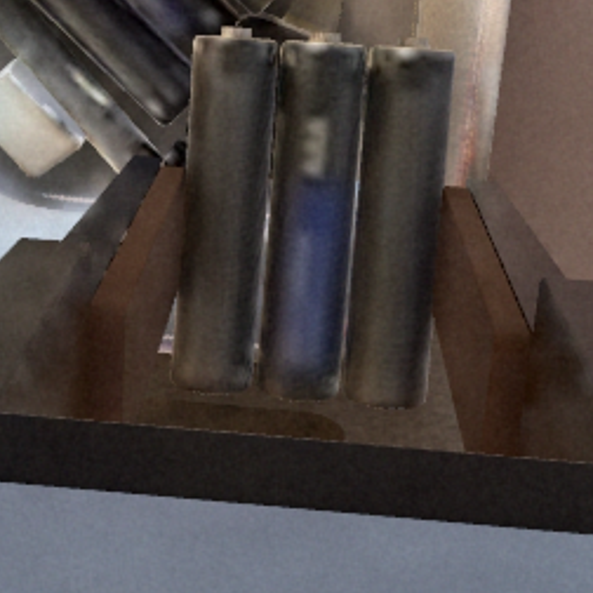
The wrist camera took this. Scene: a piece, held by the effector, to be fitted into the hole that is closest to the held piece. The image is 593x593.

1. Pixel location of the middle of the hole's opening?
(222, 425)

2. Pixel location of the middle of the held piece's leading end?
(296, 392)

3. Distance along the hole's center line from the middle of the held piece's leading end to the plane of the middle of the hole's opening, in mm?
11.4 mm

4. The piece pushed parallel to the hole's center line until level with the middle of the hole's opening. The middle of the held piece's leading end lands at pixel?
(290, 470)

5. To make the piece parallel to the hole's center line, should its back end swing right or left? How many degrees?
0°

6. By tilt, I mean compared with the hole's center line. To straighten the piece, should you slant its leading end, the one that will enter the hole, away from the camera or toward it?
away

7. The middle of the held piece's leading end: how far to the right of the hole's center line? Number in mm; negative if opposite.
9.3

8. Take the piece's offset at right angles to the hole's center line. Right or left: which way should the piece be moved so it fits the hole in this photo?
left

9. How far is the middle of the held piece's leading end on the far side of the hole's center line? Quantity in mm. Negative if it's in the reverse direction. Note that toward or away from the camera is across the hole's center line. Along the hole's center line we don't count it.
-8.9

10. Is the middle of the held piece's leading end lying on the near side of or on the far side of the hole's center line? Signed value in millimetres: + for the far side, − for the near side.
-8.9
